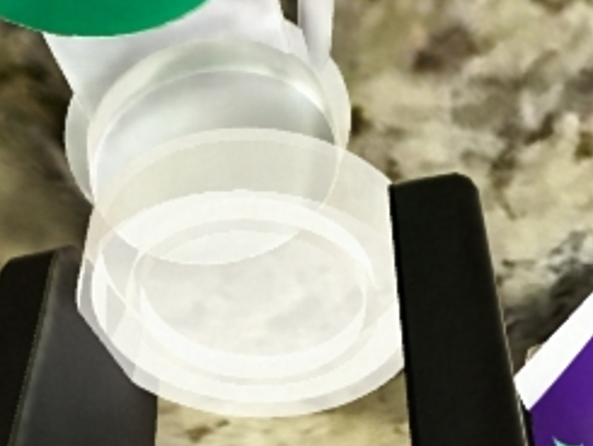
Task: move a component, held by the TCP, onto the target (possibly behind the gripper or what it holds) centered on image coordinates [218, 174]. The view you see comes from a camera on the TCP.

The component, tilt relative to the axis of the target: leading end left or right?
Right
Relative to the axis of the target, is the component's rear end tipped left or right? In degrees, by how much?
12° left
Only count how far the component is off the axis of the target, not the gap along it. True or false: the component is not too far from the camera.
False
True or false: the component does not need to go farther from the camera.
True
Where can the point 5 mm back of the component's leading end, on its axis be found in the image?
[253, 302]
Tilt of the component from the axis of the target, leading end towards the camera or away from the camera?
Towards
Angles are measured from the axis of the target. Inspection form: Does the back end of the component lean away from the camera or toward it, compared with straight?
The back end leans 3° away from the camera.
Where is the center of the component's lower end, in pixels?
[256, 263]
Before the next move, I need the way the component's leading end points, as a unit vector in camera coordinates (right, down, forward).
[0.02, -0.73, 0.68]
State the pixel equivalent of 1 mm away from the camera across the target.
7.8
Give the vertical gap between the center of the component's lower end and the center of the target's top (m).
0.0124
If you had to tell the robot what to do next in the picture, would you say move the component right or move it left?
I'd say move it left.
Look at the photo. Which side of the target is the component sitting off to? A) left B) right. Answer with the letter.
B
